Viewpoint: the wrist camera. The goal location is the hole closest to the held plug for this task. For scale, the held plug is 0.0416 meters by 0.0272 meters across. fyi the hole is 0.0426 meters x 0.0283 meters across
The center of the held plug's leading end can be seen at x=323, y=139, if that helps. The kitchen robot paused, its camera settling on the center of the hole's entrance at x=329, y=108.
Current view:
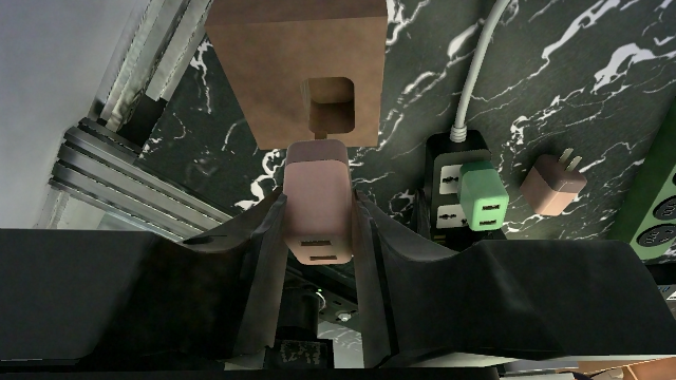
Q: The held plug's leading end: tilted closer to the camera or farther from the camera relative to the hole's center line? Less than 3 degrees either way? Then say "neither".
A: neither

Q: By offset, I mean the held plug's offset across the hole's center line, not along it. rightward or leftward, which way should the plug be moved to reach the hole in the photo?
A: rightward

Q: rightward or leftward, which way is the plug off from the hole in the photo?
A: leftward

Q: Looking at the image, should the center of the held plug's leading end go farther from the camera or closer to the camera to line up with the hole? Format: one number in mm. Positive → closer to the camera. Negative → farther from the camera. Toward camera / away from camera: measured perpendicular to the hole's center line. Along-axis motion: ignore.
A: -0.1

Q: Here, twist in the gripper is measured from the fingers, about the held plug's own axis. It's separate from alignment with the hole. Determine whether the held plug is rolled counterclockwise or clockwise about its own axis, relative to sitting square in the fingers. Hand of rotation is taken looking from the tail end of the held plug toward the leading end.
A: Counterclockwise

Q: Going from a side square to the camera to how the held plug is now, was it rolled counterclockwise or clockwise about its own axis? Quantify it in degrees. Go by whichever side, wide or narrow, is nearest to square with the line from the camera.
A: 11 degrees counterclockwise

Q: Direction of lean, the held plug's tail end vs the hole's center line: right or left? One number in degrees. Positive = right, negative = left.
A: 0

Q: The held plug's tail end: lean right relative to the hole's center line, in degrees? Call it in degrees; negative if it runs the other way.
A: 0

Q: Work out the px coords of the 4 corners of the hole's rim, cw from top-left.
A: x=298, y=78, x=354, y=76, x=355, y=133, x=309, y=134

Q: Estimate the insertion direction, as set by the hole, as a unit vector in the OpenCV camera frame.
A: [0.01, -0.86, 0.50]

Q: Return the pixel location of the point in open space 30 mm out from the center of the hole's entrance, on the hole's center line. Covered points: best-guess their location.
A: x=328, y=151

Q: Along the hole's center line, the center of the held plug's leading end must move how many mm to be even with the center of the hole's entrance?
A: 22.5 mm

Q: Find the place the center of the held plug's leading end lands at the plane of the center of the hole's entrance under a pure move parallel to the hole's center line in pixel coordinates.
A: x=324, y=108

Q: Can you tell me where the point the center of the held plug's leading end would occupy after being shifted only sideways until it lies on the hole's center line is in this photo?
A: x=328, y=139

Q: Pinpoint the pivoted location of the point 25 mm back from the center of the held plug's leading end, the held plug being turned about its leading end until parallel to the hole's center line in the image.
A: x=321, y=179
